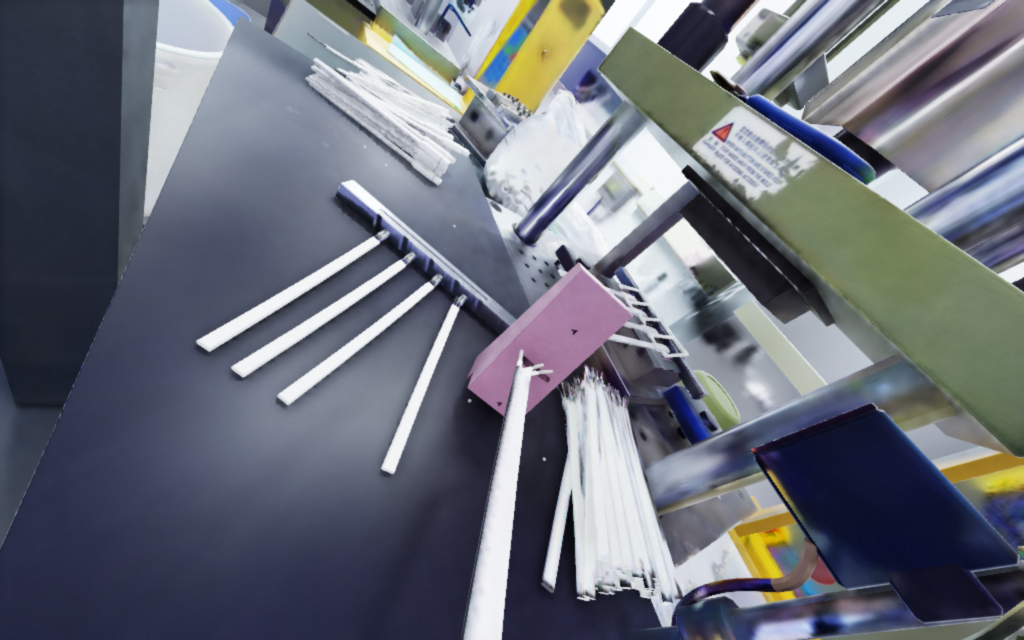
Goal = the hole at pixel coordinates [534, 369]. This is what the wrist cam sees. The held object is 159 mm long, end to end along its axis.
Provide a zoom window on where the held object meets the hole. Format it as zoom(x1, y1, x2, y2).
zoom(440, 280, 640, 480)
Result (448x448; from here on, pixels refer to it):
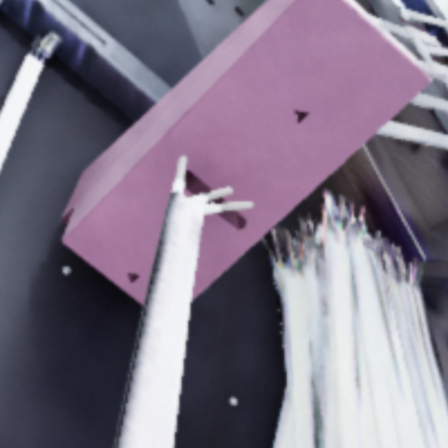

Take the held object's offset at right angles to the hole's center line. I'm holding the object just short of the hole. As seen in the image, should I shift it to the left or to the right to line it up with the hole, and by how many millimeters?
To the left, 1.0 mm

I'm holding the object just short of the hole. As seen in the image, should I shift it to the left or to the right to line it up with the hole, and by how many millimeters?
To the left, 1.0 mm

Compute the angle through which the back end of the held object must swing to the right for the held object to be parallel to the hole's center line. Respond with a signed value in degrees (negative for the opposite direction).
1

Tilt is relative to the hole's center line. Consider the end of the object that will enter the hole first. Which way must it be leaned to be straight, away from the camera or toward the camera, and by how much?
Away from the camera, 2°

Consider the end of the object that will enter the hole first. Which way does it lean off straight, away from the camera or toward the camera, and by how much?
Toward the camera, 2°

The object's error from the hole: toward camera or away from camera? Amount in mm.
Toward camera, 16.5 mm.

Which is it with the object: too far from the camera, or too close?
Too close to the camera, 16.5 mm.
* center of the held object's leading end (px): (217, 182)
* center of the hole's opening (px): (212, 200)
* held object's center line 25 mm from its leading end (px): (213, 235)
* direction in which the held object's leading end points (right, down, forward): [0.10, -0.36, 0.93]
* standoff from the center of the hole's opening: 21.3 mm
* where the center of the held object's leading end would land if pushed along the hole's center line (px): (218, 148)
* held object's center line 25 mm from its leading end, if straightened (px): (215, 232)
